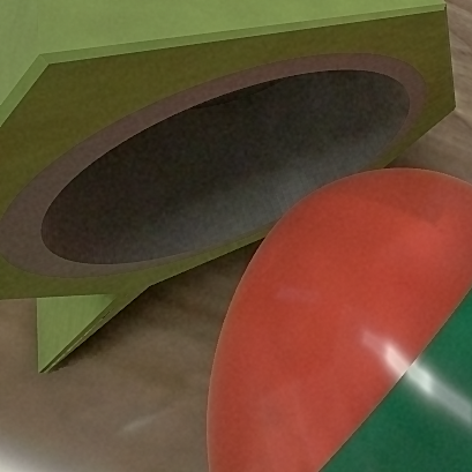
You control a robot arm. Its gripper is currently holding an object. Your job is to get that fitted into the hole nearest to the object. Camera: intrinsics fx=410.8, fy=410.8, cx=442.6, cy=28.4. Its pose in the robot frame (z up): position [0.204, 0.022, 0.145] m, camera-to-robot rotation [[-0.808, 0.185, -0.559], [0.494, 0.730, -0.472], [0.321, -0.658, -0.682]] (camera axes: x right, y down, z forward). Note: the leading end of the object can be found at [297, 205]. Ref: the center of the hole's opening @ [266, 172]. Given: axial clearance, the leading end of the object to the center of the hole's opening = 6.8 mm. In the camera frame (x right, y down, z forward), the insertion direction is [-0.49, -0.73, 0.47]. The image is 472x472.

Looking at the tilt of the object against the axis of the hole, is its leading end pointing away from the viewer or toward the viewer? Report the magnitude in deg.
3.5 degrees toward
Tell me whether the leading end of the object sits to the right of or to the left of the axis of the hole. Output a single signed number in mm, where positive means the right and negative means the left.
3.1
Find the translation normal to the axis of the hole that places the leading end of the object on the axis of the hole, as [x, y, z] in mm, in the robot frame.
[3.7, 0.0, 3.2]
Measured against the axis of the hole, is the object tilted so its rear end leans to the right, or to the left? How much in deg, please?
15.0 degrees right
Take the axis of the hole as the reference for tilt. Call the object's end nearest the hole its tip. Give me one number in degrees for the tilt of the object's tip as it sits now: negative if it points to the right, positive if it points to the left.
+15.0°
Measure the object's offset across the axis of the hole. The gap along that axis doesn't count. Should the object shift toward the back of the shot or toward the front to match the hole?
Toward the front
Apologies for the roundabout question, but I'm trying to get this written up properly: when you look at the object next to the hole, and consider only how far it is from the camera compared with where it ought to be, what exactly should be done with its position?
Move it closer to the camera
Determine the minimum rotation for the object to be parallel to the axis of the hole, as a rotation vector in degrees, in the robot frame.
[1, 0, -15]
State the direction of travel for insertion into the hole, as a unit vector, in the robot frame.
[0.00, -1.00, 0.00]
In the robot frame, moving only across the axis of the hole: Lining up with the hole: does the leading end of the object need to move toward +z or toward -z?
+z
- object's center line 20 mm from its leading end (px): [367, 300]
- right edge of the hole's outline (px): [408, 111]
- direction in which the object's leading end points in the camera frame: [-0.69, -0.67, 0.29]
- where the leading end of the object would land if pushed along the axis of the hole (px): [285, 171]
